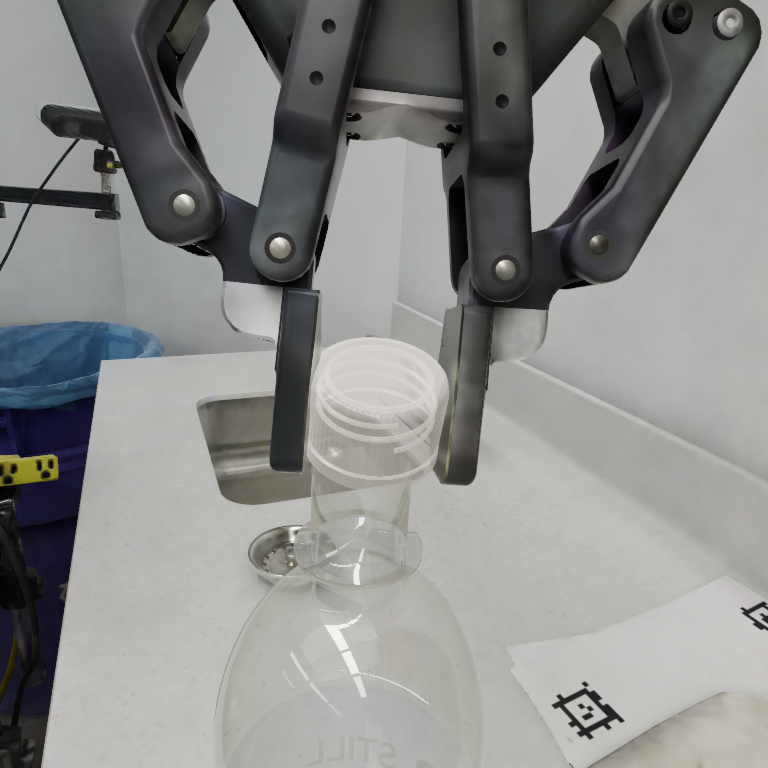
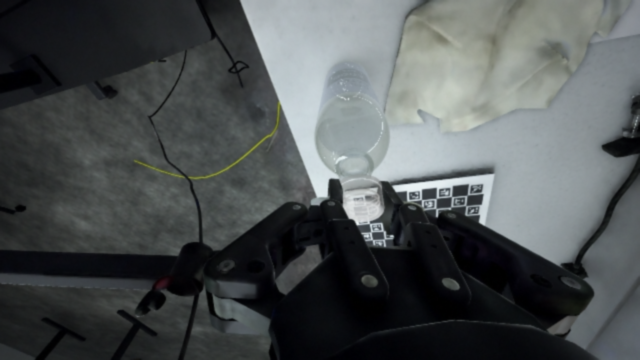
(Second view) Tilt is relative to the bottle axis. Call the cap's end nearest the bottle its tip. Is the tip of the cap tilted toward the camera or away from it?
toward
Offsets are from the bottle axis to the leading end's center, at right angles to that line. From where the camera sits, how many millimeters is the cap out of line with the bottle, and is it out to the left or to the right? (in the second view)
2.1 mm, to the right
